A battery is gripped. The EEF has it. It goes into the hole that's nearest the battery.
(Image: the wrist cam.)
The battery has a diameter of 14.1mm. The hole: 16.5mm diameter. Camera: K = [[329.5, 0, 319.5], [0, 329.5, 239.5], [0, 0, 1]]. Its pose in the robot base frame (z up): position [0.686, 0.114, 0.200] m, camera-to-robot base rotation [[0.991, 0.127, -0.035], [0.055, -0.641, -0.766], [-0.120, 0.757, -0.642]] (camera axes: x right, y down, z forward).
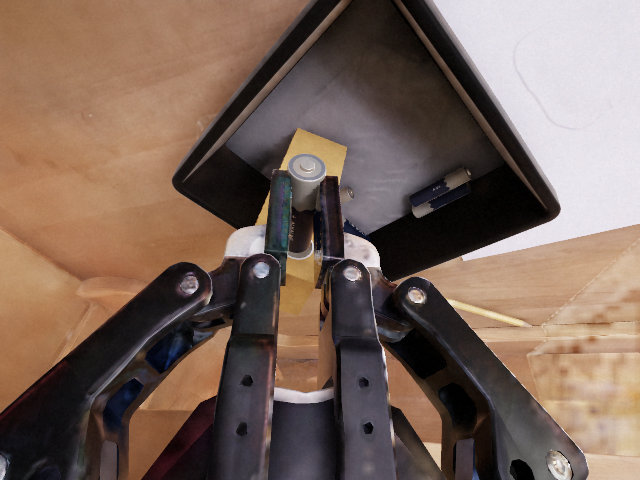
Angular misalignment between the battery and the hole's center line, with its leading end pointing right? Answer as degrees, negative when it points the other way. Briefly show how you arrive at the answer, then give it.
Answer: Leading end at (296, 240)
50 mm back along its center line: (307, 165)
If it were straight, that would be at (329, 161)
The difference has a component of 18.8 px left
At about 2.78 px/mm, that's 18.8 / 2.78 = 6.8 mm
Its tail end leans asin(6.8 / 50) = 8° that way, so its leading end points right
=> 8

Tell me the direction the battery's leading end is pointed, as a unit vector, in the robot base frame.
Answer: [-0.10, -0.99, -0.11]

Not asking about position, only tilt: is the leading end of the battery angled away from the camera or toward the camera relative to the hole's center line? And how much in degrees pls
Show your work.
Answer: If it were straight, the battery would be seen about 40° from end-on
It's seen about 33° from end-on
Its tail end leans 40 - 33 = 7° toward the camera, so its leading end points away from the camera
=> away, 7°

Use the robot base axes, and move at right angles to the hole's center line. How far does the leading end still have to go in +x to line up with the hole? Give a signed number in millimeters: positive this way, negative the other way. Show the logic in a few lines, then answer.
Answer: Move right ≈ 0.5 mm, along [0.96, -0.25, 0.14]
Move away from the camera ≈ 0.1 mm, along [0.14, -0.04, -0.99]
x: 0.5 × 0.96 + 0.1 × 0.14 = 0.5 mm
=> 0.5

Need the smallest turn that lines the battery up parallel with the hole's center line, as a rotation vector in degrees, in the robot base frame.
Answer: [-6, 2, -9]
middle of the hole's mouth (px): (296, 244)
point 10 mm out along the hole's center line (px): (301, 231)
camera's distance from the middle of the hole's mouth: 16.1 cm
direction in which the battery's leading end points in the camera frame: [-0.14, 0.54, 0.83]
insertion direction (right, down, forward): [-0.30, 0.59, 0.75]
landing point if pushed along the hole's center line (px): (295, 243)
